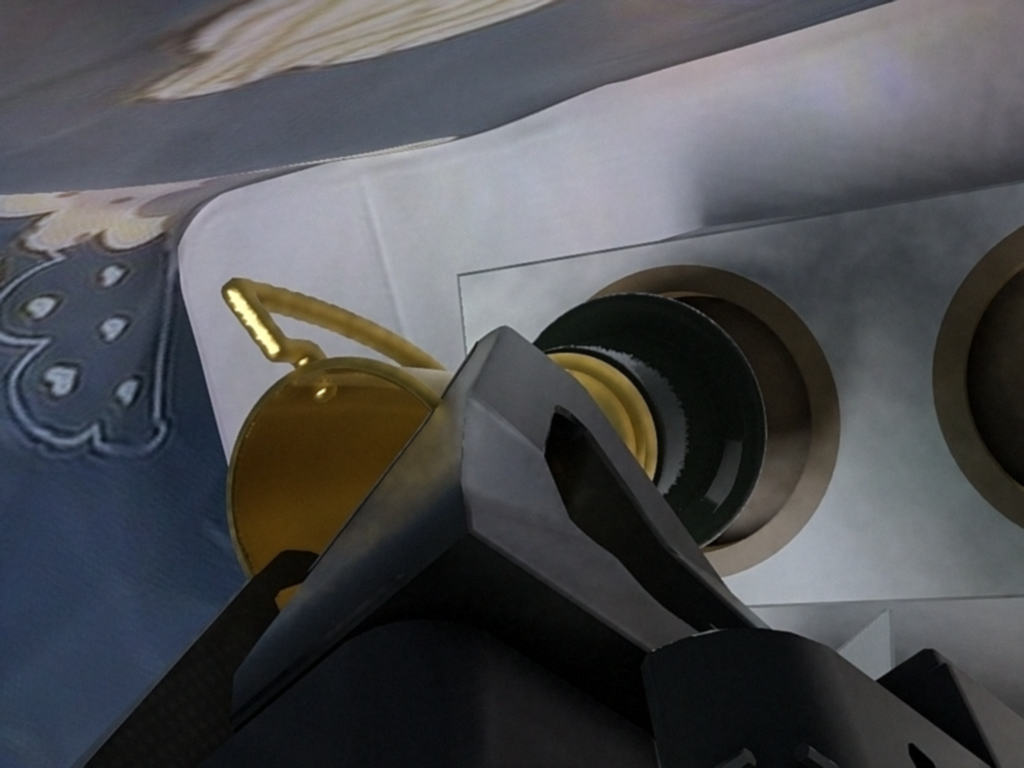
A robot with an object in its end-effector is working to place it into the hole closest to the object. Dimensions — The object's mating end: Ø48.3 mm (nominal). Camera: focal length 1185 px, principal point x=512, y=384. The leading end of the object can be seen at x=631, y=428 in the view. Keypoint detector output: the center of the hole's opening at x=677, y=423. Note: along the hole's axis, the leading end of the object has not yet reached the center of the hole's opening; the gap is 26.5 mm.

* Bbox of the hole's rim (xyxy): [556, 292, 810, 553]
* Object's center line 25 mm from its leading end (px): x=582, y=442
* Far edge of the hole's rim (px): x=556, y=436
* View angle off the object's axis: 19°
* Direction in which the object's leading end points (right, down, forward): [0.41, -0.05, 0.91]
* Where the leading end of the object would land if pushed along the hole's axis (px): x=671, y=424

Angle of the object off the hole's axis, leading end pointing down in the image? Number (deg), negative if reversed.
-3

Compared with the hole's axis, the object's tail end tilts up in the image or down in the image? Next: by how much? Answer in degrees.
Down, 3°

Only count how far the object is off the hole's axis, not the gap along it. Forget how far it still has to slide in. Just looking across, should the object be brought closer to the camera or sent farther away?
closer

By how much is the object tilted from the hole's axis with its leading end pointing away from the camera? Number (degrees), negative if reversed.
-1
